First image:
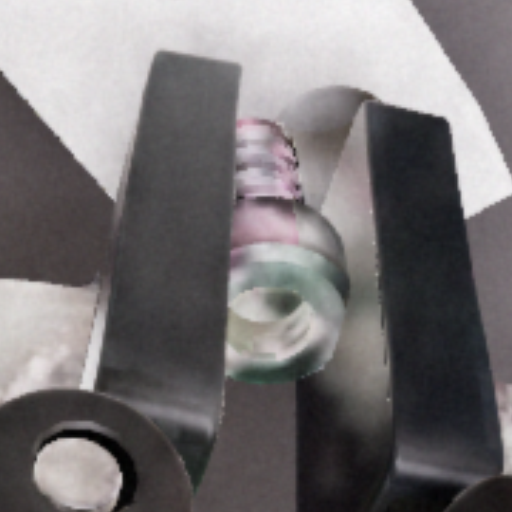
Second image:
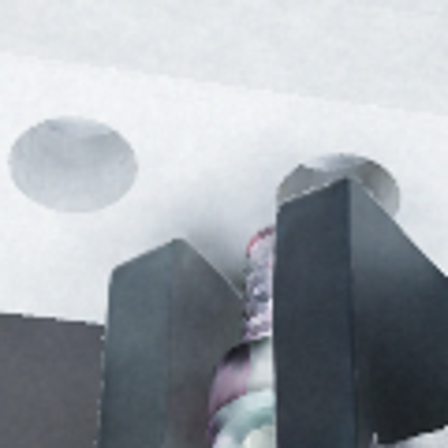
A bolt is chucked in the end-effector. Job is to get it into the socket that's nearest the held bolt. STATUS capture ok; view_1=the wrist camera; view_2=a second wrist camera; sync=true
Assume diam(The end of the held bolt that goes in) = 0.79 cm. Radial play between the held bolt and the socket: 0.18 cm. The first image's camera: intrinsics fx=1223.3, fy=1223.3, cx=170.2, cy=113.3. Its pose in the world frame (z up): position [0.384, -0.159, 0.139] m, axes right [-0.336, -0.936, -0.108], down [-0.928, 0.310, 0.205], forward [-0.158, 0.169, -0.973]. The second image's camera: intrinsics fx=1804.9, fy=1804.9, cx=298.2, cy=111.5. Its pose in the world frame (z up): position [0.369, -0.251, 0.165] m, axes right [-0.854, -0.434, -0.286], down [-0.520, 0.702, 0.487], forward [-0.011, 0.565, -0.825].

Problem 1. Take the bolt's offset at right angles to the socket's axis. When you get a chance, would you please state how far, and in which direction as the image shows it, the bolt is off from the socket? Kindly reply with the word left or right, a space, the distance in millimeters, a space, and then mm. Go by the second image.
left 4.9 mm
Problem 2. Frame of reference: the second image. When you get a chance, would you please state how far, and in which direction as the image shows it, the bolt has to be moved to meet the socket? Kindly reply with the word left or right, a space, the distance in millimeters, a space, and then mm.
right 4.9 mm
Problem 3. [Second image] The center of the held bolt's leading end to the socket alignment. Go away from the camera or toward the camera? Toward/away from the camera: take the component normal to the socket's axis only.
toward
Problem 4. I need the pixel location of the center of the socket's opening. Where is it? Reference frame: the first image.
(332, 141)
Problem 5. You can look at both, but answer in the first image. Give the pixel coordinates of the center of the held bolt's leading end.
(252, 156)
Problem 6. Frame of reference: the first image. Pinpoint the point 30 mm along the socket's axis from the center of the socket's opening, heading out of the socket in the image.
(390, 378)
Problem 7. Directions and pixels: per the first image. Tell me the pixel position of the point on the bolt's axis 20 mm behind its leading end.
(265, 294)
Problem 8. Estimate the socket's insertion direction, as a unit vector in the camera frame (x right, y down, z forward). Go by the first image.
[-0.02, -0.52, 0.85]
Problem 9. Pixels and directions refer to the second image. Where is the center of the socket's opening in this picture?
(338, 201)
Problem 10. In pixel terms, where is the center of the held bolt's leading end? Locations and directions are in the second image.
(288, 254)
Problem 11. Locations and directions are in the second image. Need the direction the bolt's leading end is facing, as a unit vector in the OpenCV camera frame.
[0.02, -0.63, 0.78]
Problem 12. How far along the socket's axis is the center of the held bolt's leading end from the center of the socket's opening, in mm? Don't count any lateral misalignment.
1.0 mm
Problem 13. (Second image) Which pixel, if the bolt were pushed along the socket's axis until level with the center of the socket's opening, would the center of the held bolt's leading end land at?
(287, 247)
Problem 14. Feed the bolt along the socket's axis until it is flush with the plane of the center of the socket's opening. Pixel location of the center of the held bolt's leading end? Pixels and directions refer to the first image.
(251, 150)
